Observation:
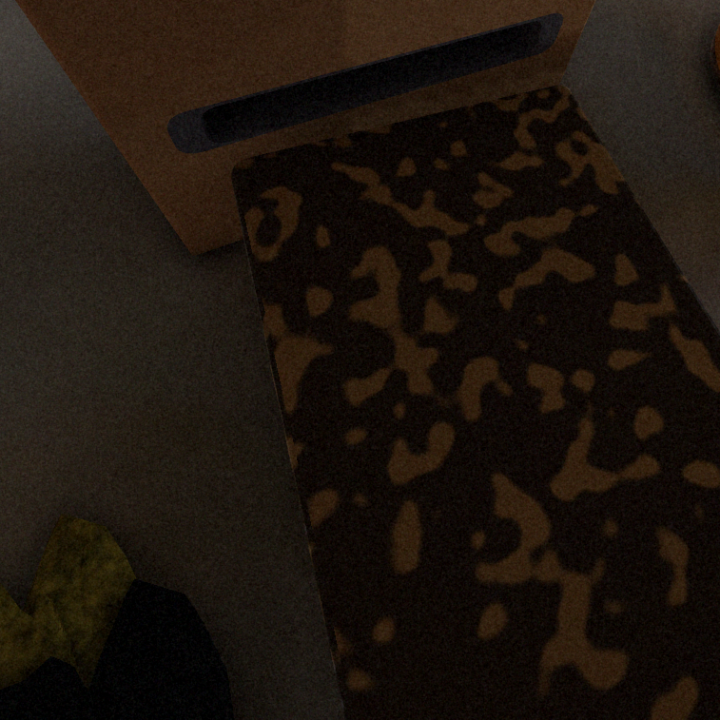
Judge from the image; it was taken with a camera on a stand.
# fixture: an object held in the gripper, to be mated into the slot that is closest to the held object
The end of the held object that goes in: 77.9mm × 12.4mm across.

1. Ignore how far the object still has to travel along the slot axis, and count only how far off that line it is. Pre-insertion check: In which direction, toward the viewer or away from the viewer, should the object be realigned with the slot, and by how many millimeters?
Toward the viewer, 4.2 mm
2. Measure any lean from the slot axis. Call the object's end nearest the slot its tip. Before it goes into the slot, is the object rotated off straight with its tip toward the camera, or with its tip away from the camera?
It's rotated with its tip away from the camera.
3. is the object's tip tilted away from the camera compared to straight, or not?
yes
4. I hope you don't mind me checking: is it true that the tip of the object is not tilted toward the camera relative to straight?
Yes
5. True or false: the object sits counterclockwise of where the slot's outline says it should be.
False.
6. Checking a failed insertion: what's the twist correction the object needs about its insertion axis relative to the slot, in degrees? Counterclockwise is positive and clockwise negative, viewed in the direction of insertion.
2°
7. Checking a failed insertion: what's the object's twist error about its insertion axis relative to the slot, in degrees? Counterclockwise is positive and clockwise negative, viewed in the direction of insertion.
-2°
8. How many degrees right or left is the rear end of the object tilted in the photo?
2° left.
